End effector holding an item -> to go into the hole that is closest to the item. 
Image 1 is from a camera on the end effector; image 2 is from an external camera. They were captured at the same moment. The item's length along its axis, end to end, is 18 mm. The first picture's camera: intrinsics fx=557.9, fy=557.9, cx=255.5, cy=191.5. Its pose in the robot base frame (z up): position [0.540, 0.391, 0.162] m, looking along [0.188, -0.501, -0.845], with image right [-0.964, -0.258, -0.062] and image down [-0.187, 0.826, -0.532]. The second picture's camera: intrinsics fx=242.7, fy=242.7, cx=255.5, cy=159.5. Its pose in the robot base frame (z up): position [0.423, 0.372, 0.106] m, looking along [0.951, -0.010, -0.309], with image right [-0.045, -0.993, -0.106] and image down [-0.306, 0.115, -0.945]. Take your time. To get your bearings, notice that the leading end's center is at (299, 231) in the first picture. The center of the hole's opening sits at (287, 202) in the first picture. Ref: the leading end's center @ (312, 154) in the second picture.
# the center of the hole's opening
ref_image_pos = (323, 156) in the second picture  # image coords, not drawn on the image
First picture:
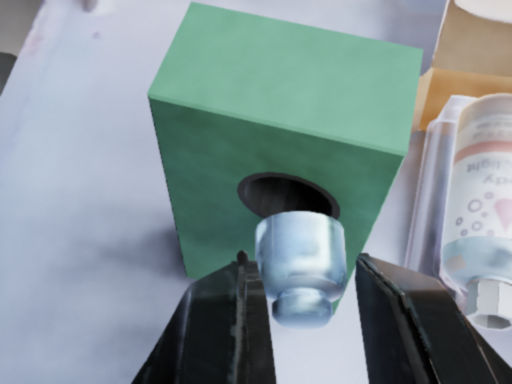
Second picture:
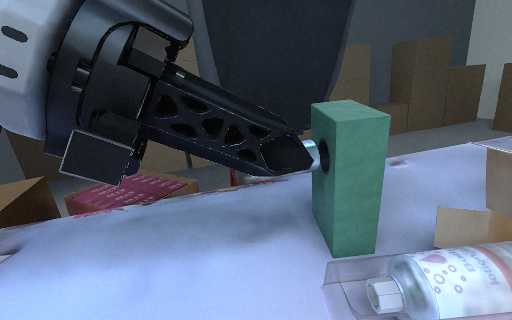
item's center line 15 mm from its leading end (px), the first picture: (302, 304)
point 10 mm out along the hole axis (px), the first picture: (276, 244)
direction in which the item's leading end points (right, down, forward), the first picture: [0.01, -0.85, 0.53]
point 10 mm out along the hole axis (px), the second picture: (306, 158)
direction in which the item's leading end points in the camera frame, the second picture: [0.95, -0.19, 0.25]
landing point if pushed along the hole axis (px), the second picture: (326, 153)
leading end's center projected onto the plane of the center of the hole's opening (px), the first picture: (307, 198)
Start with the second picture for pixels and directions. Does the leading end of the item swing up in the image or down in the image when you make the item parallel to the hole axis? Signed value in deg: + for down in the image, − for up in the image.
4
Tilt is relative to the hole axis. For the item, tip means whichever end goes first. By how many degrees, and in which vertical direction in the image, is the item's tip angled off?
4° up
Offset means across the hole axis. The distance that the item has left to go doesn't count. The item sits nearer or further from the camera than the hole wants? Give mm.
Nearer, 5.0 mm.
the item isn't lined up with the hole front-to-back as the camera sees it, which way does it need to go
back, away from the camera
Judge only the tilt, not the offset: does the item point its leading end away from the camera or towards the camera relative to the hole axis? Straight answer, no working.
away
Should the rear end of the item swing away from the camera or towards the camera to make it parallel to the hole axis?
away
